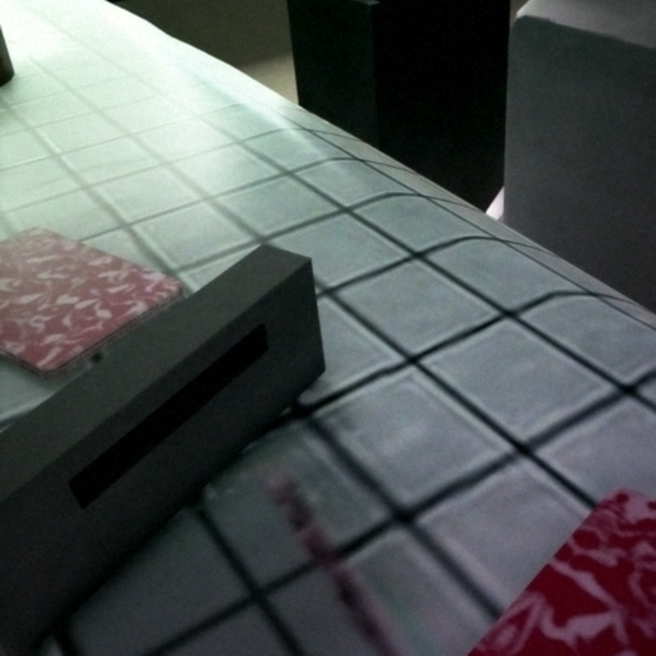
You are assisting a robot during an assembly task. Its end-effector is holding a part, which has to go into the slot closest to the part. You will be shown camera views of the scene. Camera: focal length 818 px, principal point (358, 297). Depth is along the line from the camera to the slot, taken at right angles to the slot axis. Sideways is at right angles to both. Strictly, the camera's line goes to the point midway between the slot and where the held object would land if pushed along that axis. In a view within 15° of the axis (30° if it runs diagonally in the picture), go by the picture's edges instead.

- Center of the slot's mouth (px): (180, 407)
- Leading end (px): (533, 585)
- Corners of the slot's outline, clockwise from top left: (67, 482), (264, 321), (269, 349), (80, 512)
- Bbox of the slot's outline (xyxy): [67, 321, 269, 512]
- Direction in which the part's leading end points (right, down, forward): [-0.72, -0.32, 0.62]
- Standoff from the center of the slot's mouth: 89.5 mm
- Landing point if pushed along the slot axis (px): (169, 415)
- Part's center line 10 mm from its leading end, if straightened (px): (588, 611)

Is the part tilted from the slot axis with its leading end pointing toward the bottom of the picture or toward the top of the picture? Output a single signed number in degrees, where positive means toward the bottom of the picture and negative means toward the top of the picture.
-6.7

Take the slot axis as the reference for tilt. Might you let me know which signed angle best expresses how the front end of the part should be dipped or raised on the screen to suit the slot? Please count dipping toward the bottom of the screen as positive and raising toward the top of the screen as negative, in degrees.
+6.7°

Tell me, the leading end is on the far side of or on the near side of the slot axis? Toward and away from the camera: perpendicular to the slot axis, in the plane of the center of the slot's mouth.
Near side

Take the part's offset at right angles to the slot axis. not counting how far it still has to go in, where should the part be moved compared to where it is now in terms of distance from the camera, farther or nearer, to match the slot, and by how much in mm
farther, 2.5 mm

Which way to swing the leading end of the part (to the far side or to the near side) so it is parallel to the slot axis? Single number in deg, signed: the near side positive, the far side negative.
6.9
